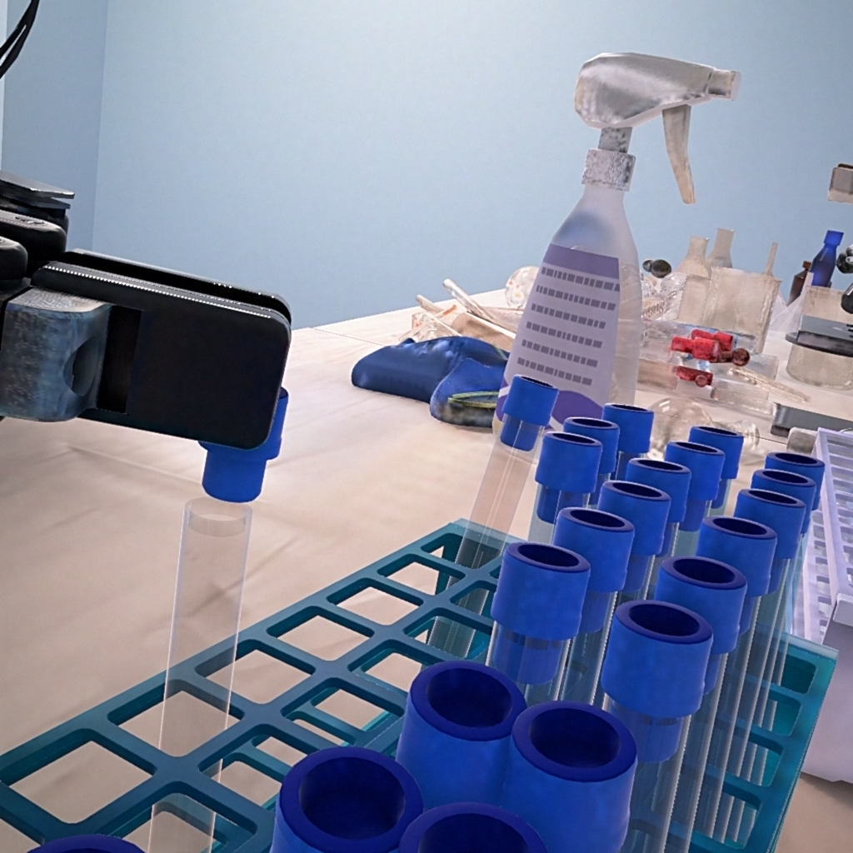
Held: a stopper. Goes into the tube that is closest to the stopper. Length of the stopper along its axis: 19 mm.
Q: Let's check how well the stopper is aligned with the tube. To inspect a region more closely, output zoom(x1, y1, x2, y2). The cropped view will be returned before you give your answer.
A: zoom(170, 460, 300, 590)
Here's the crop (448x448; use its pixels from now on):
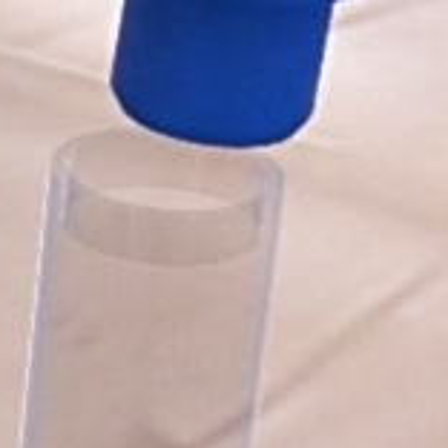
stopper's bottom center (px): (209, 113)
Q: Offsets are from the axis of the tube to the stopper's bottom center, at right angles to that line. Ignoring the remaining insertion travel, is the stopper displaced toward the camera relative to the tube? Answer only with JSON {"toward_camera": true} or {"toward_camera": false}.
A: {"toward_camera": true}
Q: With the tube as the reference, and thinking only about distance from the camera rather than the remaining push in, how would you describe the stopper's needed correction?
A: Further from the camera
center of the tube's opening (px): (168, 171)
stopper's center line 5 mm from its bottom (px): (226, 18)
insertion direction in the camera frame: [-0.16, 0.95, 0.27]
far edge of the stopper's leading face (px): (212, 77)
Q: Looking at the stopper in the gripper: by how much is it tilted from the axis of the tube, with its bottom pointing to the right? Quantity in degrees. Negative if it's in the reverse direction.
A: -4
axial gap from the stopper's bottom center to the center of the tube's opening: 4.6 mm
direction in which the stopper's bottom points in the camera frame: [-0.22, 0.94, 0.26]
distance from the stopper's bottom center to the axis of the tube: 3.7 mm
